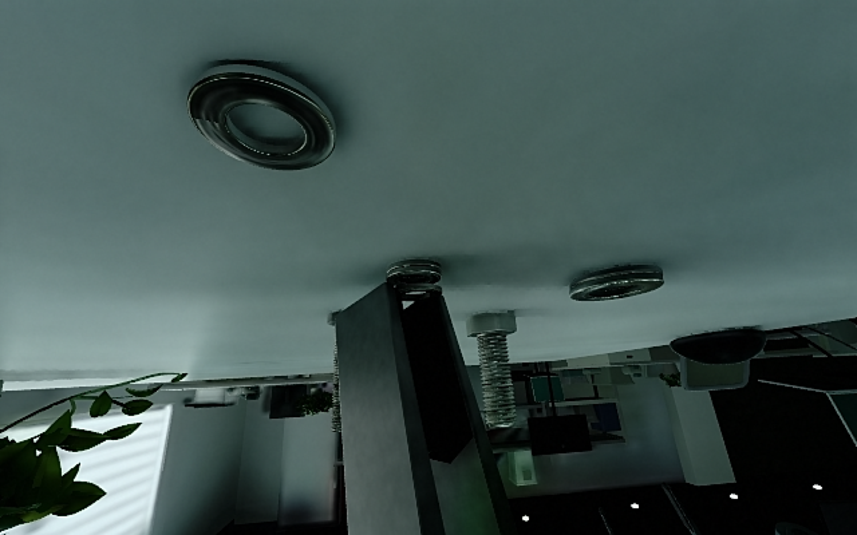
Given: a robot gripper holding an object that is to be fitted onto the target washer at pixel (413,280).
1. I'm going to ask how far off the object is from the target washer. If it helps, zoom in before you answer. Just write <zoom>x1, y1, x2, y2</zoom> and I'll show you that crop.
<zoom>340, 210, 480, 350</zoom>
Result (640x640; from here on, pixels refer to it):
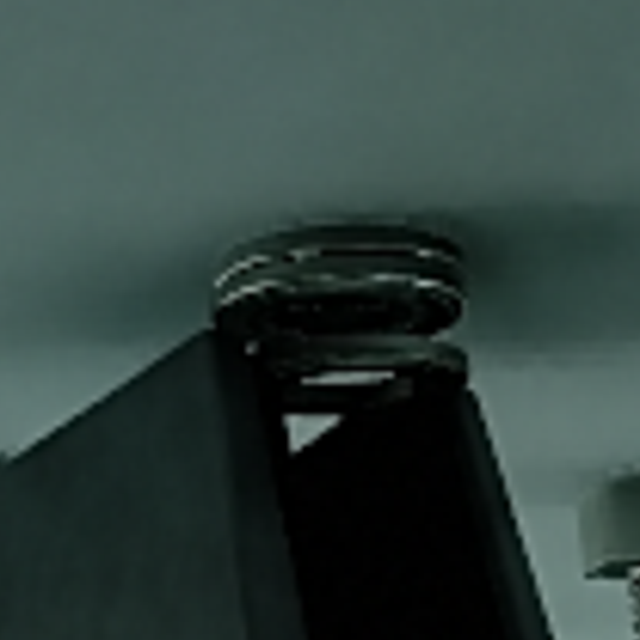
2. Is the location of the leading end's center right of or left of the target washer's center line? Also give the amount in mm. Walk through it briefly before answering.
Leading end at (347, 366), target washer at (338, 320)
Gap along the axis ≈ 2.1 mm
Pushed straight on, it lands at (346, 341)
Its miss has a component of 6.6 px right
Scale that way ≈ 12.69 px/mm
Offset = 6.6 / 12.69 = 0.5 mm
Answer: 0.5 mm right
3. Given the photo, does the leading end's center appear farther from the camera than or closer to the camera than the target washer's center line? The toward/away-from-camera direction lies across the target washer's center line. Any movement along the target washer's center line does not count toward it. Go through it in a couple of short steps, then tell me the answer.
Leading end at (347, 366), target washer at (338, 320)
Gap along the axis ≈ 2.1 mm
Pushed straight on, it lands at (346, 341)
Its miss has a component of 21.9 px farther from the camera
Scale that way ≈ 3.48 px/mm
Offset = 21.9 / 3.48 = 6.3 mm
Answer: farther
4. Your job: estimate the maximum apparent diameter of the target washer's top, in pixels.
255
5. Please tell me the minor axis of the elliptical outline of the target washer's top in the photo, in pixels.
72
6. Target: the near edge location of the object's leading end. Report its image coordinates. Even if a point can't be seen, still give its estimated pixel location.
(346, 332)
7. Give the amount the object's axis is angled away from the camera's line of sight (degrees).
75
